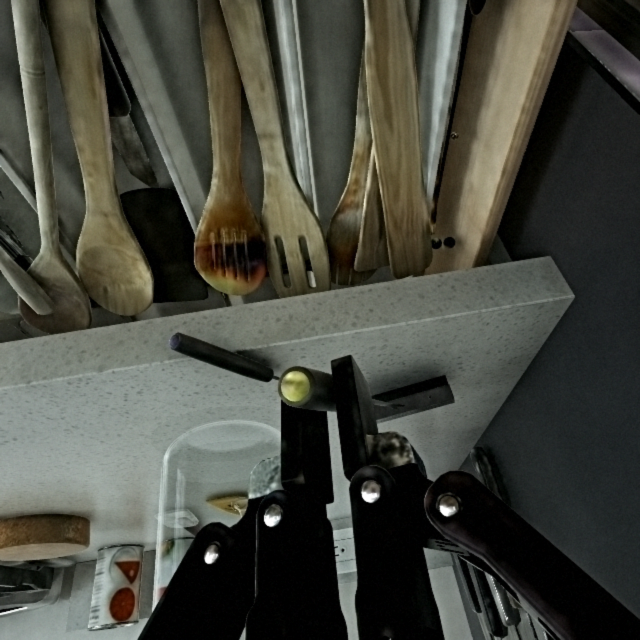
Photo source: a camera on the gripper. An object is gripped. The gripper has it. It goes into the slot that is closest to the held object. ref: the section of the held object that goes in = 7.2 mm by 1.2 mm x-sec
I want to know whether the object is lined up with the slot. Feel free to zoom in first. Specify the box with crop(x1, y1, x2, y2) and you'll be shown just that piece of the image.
crop(350, 360, 450, 460)
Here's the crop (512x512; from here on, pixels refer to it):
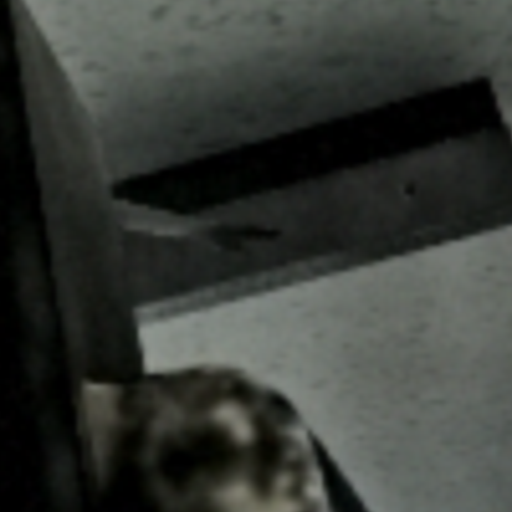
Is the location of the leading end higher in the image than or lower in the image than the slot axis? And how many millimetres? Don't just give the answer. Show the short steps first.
Leading end at [258, 241], slot at [242, 238]
Gap along the axis ≈ 2.2 mm
Pushed straight in, it lands at [260, 242]
Its miss has a component of 5.0 px down in the image
Scale that way ≈ 6.86 px/mm
Offset = 5.0 / 6.86 = 0.7 mm
Answer: lower, 0.7 mm
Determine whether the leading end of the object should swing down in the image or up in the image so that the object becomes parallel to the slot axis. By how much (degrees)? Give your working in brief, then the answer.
Leading end at [258, 241]
50 mm back along its center line: [209, 231]
If it were straight, that would be at [208, 208]
The difference has a component of 22.8 px down in the image
At about 8.02 px/mm, that's 22.8 / 8.02 = 2.8 mm
Its rear end leans asin(2.8 / 50) = 3° that way, so its leading end points up in the image
Answer: down, 3°
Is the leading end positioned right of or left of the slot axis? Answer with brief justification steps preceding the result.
Leading end at [258, 241], slot at [242, 238]
Gap along the axis ≈ 2.2 mm
Pushed straight in, it lands at [260, 242]
Its miss has a component of 18.1 px right
Scale that way ≈ 6.79 px/mm
Offset = 18.1 / 6.79 = 2.7 mm
Answer: right
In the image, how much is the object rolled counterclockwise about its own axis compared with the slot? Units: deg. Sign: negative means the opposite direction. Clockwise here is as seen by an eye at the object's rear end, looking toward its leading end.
6
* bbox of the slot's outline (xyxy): [216, 227, 267, 249]
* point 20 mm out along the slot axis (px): [223, 226]
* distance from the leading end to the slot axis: 2.8 mm
